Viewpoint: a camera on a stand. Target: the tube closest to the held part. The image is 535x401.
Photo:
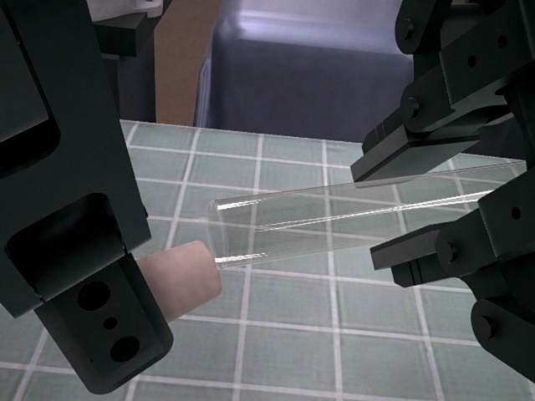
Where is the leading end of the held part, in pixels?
(209, 266)
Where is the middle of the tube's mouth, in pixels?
(214, 235)
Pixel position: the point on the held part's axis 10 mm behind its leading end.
(174, 282)
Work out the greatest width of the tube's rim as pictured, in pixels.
61
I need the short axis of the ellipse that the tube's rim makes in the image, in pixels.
14
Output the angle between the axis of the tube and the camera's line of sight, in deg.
77
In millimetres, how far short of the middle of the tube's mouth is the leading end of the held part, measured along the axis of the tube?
3.7 mm
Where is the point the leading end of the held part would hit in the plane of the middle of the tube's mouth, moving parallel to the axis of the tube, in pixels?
(223, 264)
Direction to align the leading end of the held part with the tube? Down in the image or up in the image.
Up
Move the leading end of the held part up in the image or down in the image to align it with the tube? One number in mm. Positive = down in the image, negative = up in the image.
-8.2
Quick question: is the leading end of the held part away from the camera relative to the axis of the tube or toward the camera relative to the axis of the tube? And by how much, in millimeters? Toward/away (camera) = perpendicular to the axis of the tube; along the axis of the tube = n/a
5.5 mm toward
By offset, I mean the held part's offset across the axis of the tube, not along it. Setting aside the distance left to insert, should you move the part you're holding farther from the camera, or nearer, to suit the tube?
Farther
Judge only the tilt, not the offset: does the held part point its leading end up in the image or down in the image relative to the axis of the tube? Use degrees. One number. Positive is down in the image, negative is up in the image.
-14
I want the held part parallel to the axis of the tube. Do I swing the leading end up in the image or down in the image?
Down
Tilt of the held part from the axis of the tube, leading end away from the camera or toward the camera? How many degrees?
2 degrees away
